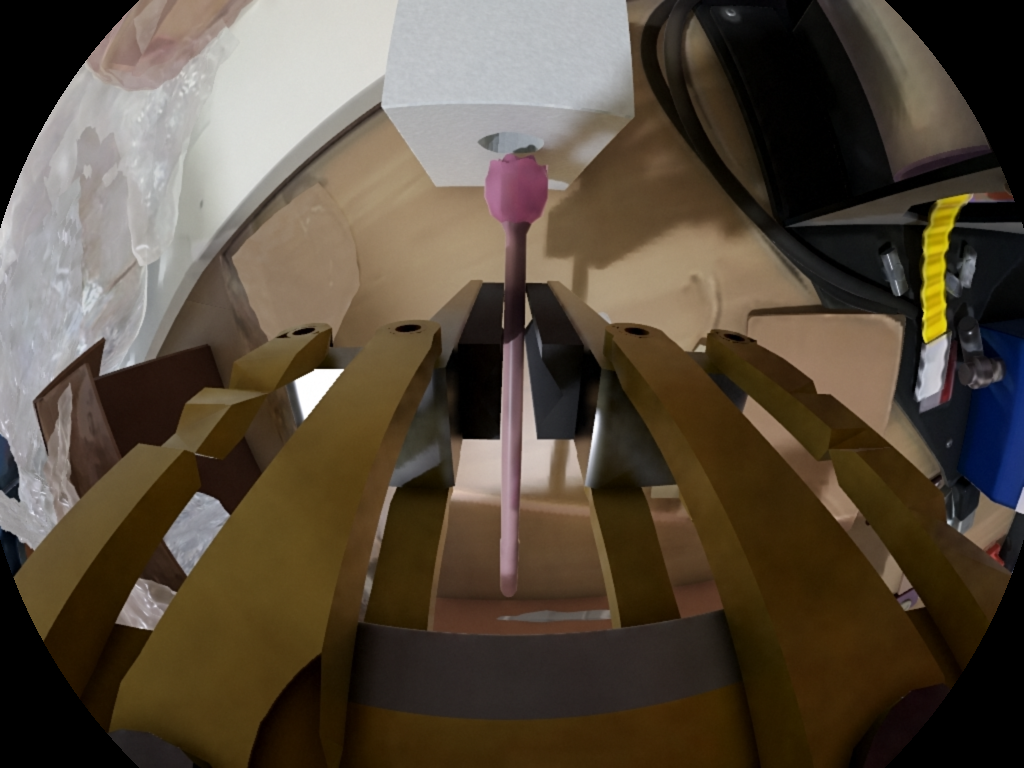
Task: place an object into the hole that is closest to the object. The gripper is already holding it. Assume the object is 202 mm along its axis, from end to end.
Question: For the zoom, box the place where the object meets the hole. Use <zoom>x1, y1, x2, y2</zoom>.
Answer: <zoom>340, 90, 690, 440</zoom>
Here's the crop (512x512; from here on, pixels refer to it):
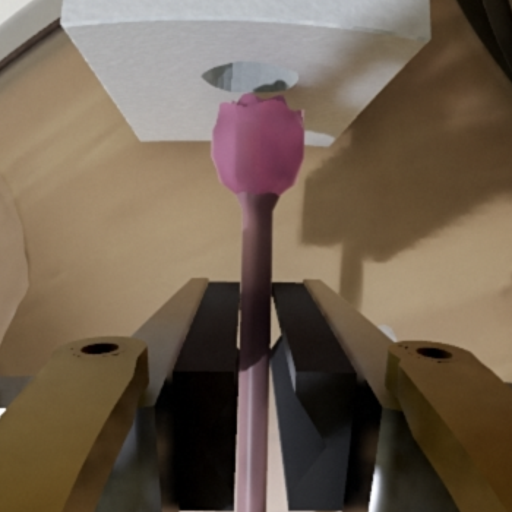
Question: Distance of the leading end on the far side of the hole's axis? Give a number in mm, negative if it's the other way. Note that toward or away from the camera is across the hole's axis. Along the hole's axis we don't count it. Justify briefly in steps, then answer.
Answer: Leading end at [260, 99], hole at [250, 78]
Gap along the axis ≈ 4.4 mm
Pushed straight in, it lands at [260, 81]
Its miss has a component of 2.3 px further from the camera
Scale that way ≈ 1.47 px/mm
Offset = 2.3 / 1.47 = 1.6 mm
=> 1.6
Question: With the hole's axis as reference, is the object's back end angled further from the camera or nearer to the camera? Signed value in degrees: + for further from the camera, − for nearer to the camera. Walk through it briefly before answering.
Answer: If it were straight, the object would be seen about 72° from end-on
It's seen about 77° from end-on
Its back end leans 77 - 72 = 5° further from the camera, so its leading end points nearer to the camera
=> 5
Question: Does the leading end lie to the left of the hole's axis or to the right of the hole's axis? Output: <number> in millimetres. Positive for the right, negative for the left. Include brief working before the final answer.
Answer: Leading end at [260, 99], hole at [250, 78]
Gap along the axis ≈ 4.4 mm
Pushed straight in, it lands at [260, 81]
Its miss has a component of 9.8 px to the right
Scale that way ≈ 4.57 px/mm
Offset = 9.8 / 4.57 = 2.1 mm
=> 2.1
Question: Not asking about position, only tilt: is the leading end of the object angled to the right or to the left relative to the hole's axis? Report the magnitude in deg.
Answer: 1° left
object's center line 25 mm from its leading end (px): [257, 206]
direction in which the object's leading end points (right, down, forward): [0.02, -0.93, -0.38]
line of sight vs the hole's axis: 70°
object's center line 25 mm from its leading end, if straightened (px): [256, 205]
